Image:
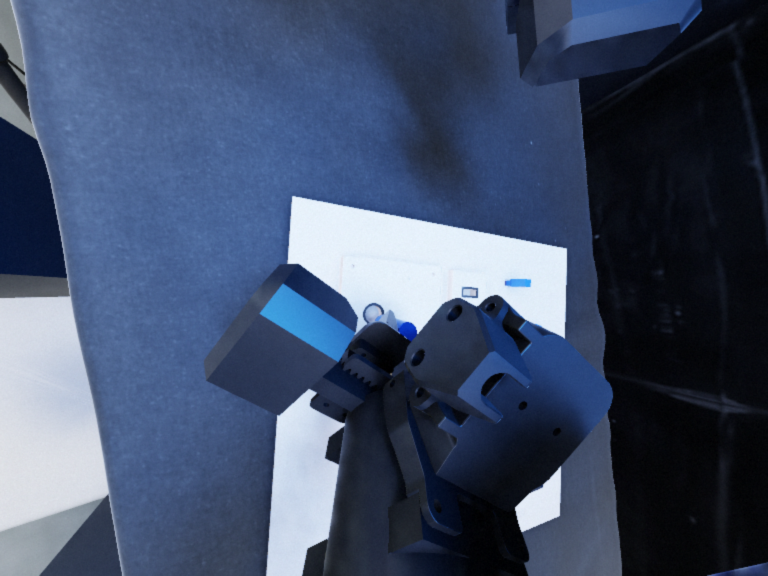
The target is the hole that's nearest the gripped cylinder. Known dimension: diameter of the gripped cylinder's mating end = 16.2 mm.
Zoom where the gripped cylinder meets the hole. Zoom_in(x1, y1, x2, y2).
zoom_in(340, 270, 440, 370)
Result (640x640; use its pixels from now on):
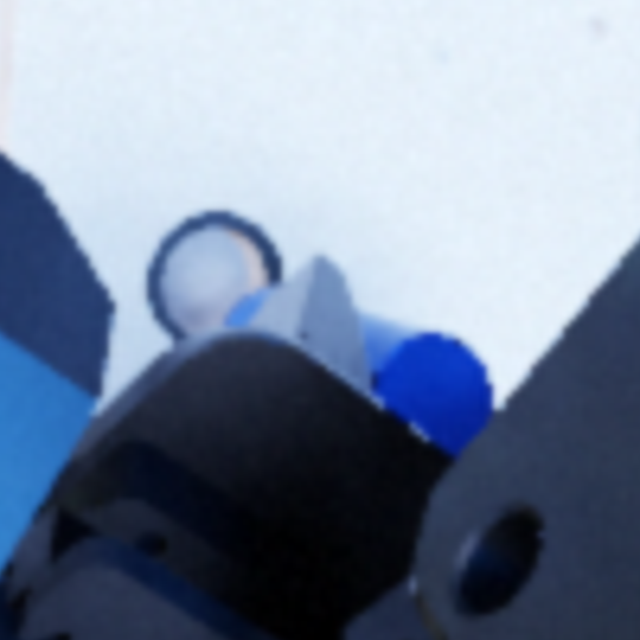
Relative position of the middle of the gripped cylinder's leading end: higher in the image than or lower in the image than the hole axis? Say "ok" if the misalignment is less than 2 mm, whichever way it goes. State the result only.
lower
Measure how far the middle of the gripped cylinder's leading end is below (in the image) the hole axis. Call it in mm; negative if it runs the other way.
+6
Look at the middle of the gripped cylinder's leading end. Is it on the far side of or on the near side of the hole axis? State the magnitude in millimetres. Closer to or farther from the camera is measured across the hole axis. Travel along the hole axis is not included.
3 mm to the far side
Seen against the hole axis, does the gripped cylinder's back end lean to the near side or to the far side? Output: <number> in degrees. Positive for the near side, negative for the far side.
0
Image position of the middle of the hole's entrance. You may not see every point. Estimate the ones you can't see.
(215, 283)
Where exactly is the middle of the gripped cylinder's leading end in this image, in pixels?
(269, 343)
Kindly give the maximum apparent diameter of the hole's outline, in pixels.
113
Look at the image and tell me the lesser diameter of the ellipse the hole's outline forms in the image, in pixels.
105
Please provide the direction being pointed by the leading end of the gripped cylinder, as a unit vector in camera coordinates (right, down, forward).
[-0.37, 0.00, 0.93]
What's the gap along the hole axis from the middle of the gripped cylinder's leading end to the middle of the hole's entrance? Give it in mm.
Unclear at this size: about 10 to 36 mm. A closer look would help.
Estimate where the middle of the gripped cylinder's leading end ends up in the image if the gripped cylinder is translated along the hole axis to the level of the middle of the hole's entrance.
(221, 328)
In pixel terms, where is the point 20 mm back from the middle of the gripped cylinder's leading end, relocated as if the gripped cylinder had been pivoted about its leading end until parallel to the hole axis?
(327, 361)
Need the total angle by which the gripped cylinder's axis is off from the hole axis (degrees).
1
